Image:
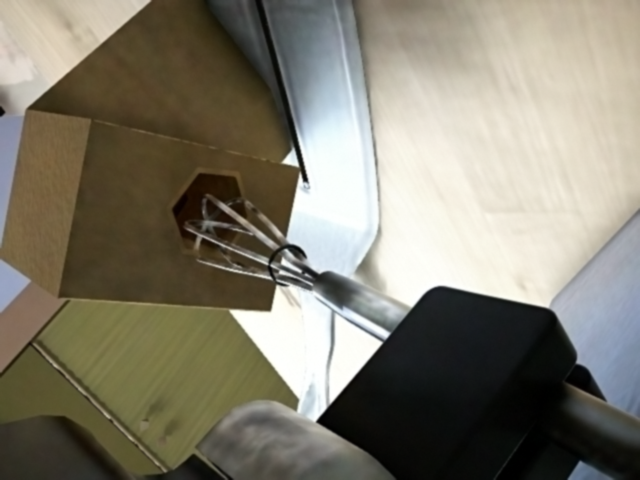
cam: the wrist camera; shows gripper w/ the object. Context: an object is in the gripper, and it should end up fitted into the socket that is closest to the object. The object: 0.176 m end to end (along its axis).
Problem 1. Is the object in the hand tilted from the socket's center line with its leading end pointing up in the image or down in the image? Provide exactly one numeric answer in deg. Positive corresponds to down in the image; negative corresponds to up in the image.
-4

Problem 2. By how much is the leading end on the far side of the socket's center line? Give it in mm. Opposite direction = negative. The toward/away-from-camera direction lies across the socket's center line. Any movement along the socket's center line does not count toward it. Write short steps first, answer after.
Leading end at (206, 222), socket at (211, 213)
Gap along the axis ≈ 0.6 mm
Pushed straight in, it lands at (205, 222)
Its miss has a component of 3.7 px closer to the camera
Scale that way ≈ 3.39 px/mm
Offset = 3.7 / 3.39 = 1.1 mm
So: -1.1

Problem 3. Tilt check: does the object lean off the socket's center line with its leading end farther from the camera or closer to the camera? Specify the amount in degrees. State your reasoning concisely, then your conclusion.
If it were straight, the object would be seen about 32° from end-on
It's seen about 22° from end-on
Its tail end leans 32 - 22 = 10° closer to the camera, so its leading end points farther from the camera
So: Farther, 10°
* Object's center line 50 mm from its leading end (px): (291, 268)
